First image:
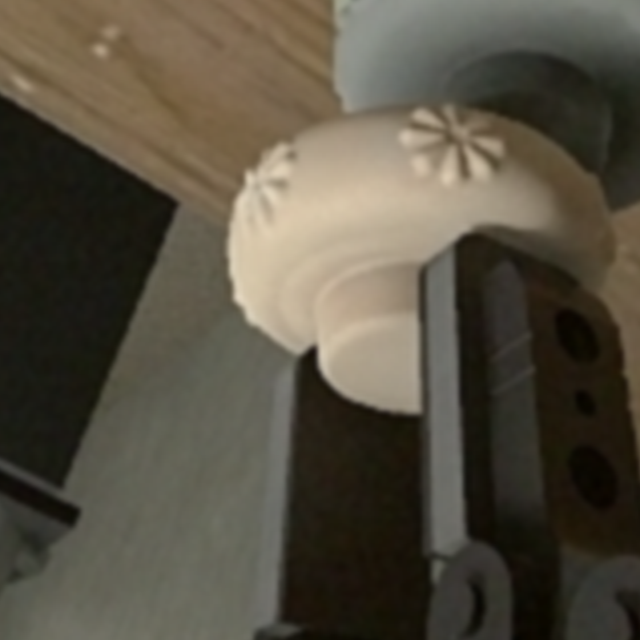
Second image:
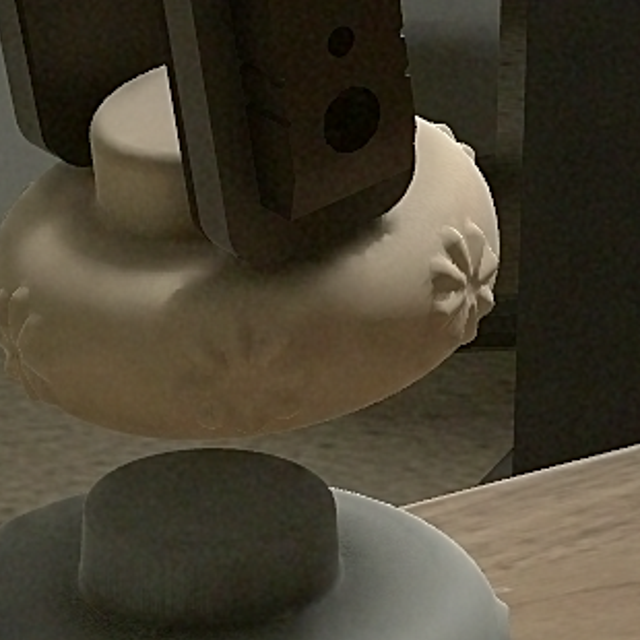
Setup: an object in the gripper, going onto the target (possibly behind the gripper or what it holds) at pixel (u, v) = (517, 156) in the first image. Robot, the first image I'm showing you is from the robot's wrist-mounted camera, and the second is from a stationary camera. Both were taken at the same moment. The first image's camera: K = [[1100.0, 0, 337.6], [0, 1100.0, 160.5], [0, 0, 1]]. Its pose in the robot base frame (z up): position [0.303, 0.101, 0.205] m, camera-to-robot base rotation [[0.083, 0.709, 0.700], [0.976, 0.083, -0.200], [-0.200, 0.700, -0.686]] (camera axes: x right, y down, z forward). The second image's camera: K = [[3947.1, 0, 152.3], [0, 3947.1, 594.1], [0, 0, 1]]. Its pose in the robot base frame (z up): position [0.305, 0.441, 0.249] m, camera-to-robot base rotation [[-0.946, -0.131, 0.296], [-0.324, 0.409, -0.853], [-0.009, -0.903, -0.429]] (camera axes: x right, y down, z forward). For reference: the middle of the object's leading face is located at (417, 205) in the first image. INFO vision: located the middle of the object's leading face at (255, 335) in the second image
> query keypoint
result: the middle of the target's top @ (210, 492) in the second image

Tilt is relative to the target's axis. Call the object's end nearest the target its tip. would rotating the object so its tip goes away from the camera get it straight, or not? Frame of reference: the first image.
yes
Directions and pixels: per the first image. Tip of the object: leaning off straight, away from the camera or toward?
Toward
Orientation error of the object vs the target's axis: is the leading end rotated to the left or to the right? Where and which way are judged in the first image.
Left
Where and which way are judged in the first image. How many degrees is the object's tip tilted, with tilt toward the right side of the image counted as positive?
-9°
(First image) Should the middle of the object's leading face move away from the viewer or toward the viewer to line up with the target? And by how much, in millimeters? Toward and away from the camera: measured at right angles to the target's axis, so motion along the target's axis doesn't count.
Toward, 0.9 mm
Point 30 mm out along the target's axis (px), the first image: (496, 317)
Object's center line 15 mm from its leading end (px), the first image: (417, 294)
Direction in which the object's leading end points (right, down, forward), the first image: [0.04, -0.78, 0.62]
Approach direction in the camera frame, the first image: [0.20, -0.70, 0.69]
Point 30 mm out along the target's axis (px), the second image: (209, 211)
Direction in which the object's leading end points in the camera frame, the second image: [0.16, 0.84, 0.52]
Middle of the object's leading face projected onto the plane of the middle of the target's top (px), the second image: (255, 443)
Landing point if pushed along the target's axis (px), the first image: (429, 146)
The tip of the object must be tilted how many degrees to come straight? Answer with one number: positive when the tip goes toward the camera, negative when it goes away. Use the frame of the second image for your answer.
+6°
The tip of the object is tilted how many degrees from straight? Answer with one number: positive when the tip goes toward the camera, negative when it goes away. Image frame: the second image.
-6°
